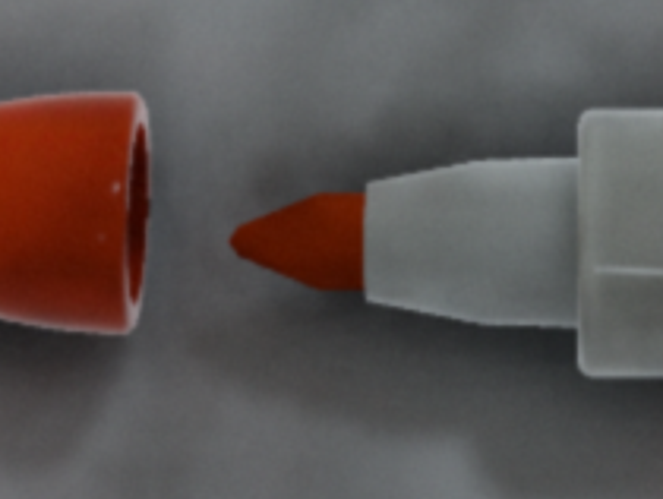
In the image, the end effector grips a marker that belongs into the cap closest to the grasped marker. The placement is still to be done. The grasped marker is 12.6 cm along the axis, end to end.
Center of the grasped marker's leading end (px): [227, 241]
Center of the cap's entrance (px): [137, 213]
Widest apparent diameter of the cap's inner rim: 182 px
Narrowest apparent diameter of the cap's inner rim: 19 px
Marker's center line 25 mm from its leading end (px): [633, 242]
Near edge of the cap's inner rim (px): [127, 212]
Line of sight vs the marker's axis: 84°
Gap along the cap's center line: 5.5 mm
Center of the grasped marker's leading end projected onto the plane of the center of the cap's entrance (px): [138, 238]
